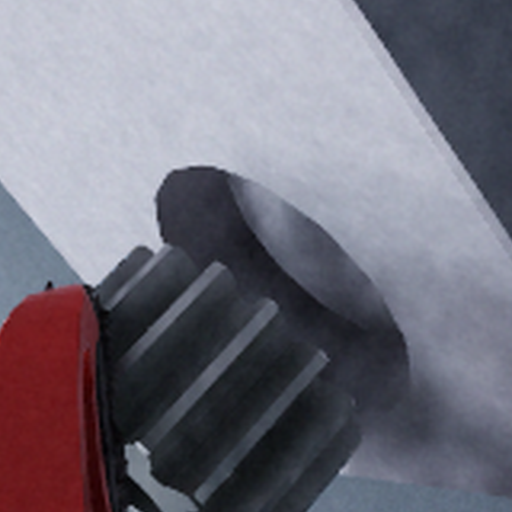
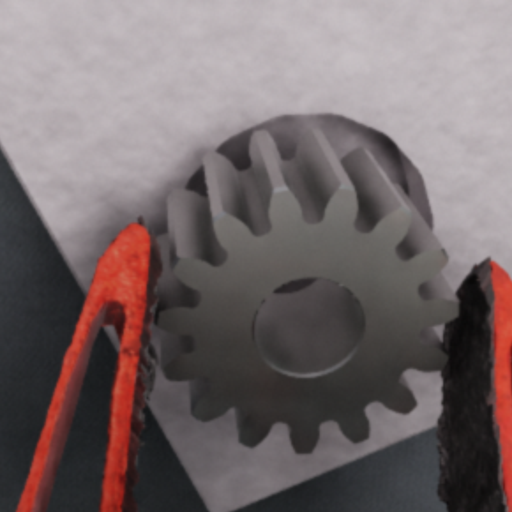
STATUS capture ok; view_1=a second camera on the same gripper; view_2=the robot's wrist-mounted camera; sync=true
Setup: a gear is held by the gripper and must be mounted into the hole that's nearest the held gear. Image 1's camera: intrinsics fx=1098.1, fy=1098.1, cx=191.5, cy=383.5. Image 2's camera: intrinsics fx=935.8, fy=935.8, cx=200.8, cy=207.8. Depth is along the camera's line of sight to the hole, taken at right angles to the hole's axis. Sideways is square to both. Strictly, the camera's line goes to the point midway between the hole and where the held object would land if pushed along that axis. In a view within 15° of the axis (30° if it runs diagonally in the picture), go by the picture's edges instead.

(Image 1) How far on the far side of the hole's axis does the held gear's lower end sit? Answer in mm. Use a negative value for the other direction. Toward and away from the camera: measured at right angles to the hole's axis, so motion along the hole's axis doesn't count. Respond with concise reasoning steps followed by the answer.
Image 1: leading end at [240, 355], hole at [276, 296]
Image 2: leading end at [283, 251], hole at [303, 240]
Let g be the gap along the axis, d the offset away from image 1's camera, and s the offset to the right in image 1
s ≈ 2.1 mm
In image 1 it looks 9.4 mm out along the axis: 0.9 g + 0.43 d = 9.4
In image 2 it looks 0.4 mm out along the axis: 0.44 g - 0.84 d + 0.33 s = 0.4
Solving: g = 8.2 mm, d = 4.7 mm
Answer: 4.7

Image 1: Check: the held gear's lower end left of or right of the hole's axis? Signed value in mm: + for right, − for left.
2.1

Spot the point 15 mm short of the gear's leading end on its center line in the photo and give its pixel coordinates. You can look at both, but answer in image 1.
[172, 430]

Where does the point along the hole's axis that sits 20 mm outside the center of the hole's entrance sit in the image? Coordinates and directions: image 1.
[182, 394]

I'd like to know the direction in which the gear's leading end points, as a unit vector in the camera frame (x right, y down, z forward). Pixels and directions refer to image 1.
[0.64, -0.70, 0.32]

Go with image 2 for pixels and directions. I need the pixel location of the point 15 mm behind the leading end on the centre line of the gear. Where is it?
[297, 293]

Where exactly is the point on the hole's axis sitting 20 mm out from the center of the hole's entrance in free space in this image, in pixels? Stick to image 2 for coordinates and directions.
[326, 292]

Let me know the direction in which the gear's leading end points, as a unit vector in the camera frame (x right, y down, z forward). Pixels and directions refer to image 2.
[-0.05, -0.38, 0.92]

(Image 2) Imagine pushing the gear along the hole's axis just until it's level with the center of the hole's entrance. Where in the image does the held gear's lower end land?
[276, 231]

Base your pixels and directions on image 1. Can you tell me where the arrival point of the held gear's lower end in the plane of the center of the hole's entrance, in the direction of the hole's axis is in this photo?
[277, 316]

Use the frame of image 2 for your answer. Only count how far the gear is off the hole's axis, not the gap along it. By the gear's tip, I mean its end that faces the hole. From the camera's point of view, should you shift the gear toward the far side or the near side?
The far side

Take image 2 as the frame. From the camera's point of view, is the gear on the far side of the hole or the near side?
The near side
